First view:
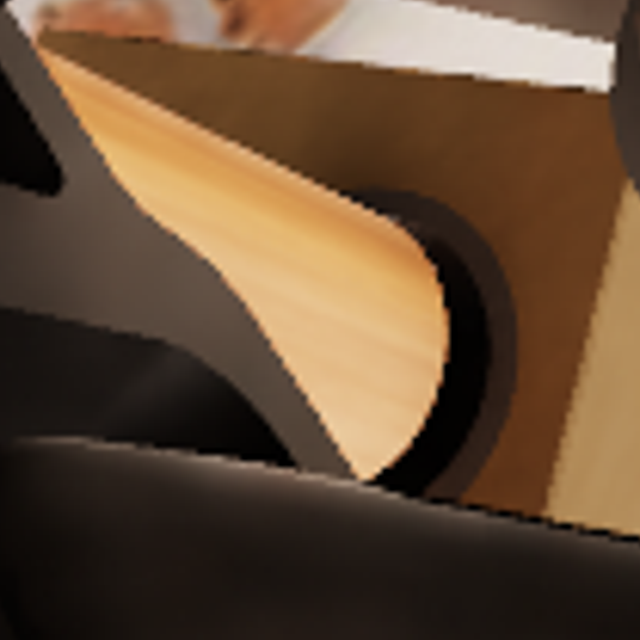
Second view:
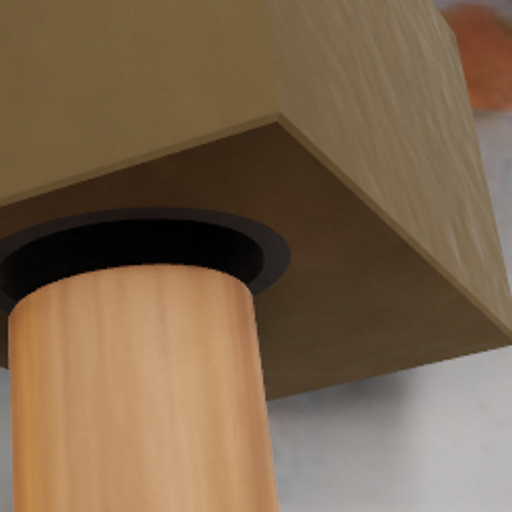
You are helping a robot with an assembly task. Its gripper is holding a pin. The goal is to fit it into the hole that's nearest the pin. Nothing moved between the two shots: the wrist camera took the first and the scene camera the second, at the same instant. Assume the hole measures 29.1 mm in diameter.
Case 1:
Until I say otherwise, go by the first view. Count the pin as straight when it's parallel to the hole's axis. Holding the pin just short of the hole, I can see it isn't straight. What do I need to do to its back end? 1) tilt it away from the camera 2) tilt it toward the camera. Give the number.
2
